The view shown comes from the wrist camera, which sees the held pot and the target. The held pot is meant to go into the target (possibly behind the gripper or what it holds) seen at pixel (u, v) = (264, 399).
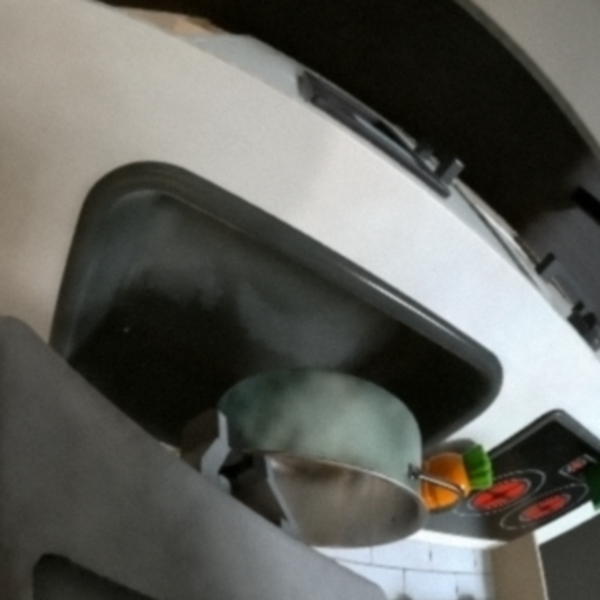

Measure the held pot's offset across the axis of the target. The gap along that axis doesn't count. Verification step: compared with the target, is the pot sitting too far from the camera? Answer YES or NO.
YES
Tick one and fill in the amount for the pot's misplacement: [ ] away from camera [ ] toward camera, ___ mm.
Away from camera, 11.0 mm
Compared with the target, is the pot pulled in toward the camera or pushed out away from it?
Pushed out
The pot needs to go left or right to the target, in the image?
Left
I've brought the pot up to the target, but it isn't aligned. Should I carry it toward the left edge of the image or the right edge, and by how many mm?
The left edge, 29.4 mm
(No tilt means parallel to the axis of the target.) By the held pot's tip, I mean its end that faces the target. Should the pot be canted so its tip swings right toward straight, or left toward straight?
Left
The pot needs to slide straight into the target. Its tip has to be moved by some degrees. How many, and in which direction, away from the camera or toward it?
2 degrees, away from the camera.
